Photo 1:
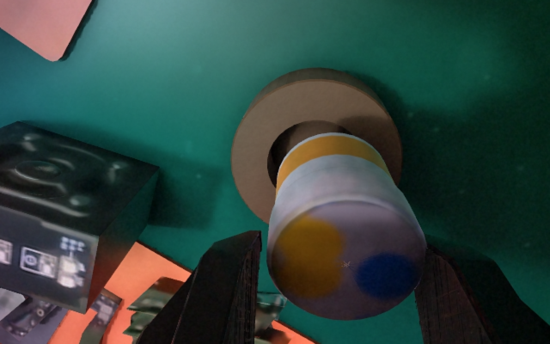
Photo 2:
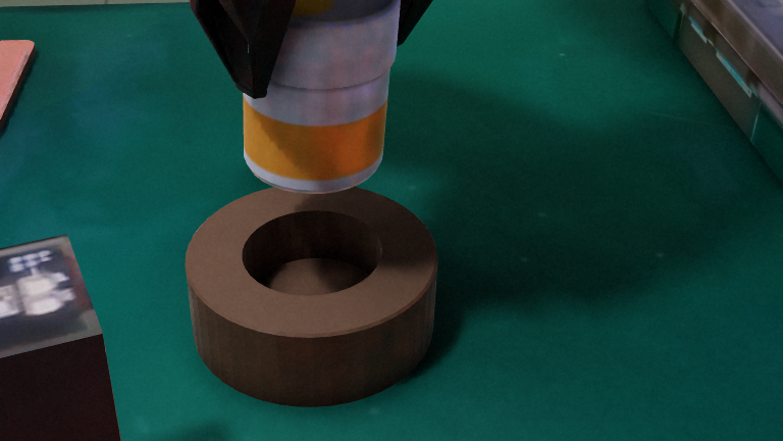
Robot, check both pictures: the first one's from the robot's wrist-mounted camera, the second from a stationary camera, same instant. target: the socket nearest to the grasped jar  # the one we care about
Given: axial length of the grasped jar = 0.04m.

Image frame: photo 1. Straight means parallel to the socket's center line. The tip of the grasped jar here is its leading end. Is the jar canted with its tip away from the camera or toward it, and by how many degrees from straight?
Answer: Tip toward the camera, 2.0°

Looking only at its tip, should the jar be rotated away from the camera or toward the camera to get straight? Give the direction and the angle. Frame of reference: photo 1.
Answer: Away from the camera, 2.0°

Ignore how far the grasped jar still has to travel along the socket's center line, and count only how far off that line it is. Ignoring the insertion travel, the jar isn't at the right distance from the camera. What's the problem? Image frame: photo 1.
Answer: It's too close to the camera.

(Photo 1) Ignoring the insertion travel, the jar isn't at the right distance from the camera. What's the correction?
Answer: Move it farther from the camera.

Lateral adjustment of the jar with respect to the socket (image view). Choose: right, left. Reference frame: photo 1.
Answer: Left
